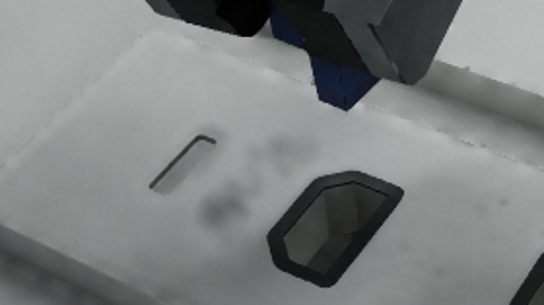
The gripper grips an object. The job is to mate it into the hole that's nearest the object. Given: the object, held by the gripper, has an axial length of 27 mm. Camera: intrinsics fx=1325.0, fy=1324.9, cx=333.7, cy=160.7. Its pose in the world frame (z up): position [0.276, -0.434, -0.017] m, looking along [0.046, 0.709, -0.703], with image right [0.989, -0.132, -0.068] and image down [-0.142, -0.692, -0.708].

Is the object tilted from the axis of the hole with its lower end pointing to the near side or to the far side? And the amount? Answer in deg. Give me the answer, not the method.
2° to the near side

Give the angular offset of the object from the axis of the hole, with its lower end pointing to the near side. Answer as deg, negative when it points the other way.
+2

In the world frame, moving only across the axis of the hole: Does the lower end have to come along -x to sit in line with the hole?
yes

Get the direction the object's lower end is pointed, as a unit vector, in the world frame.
[0.08, -0.04, -1.00]

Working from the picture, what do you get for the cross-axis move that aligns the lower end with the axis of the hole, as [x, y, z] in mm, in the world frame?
[-7.6, -8.8, 0.0]

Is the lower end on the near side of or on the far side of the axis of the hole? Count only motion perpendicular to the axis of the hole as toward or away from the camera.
far side

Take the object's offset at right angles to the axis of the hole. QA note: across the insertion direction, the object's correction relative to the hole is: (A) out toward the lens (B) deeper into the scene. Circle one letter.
A

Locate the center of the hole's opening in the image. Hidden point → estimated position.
[330, 222]

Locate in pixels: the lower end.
[363, 67]

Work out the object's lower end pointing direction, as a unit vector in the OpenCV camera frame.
[0.15, 0.72, 0.68]

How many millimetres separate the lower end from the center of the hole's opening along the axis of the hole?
22.3 mm

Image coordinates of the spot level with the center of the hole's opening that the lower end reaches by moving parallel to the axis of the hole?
[371, 175]
